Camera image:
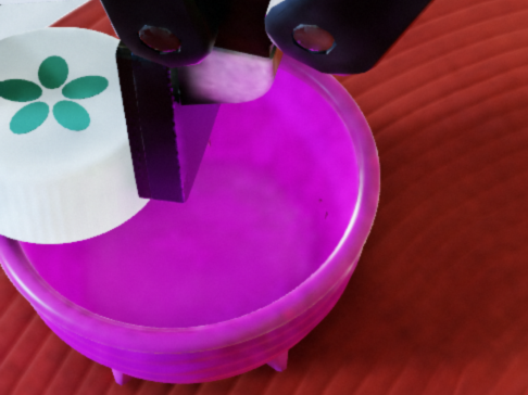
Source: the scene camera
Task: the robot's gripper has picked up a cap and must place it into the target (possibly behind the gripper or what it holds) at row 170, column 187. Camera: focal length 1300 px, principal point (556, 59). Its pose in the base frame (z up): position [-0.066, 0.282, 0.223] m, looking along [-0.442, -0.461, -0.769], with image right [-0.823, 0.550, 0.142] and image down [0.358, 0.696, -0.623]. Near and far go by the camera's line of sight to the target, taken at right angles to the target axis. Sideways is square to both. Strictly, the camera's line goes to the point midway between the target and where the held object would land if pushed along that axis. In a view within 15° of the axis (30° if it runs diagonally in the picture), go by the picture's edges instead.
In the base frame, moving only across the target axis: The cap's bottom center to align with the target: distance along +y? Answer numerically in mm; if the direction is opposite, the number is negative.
7.4
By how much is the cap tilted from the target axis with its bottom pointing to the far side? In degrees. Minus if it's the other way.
-4
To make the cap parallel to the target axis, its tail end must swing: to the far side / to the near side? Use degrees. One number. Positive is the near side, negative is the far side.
4
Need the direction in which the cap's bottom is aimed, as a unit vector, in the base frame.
[0.06, 0.06, -1.00]
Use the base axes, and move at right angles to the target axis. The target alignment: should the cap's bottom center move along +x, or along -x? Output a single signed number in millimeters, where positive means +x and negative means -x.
-16.2
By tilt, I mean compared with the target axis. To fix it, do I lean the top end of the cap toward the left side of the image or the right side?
Left side
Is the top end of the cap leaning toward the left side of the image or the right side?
Right side
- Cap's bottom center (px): (64, 166)
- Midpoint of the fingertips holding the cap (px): (70, 126)
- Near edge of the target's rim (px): (222, 321)
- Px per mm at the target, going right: 6.7
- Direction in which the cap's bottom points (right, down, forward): [-0.16, 0.68, 0.71]
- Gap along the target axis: 2.9 mm
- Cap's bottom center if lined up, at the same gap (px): (186, 160)
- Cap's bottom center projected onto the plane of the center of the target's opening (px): (67, 177)
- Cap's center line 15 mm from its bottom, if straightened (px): (48, 107)
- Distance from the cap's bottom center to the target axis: 17.8 mm
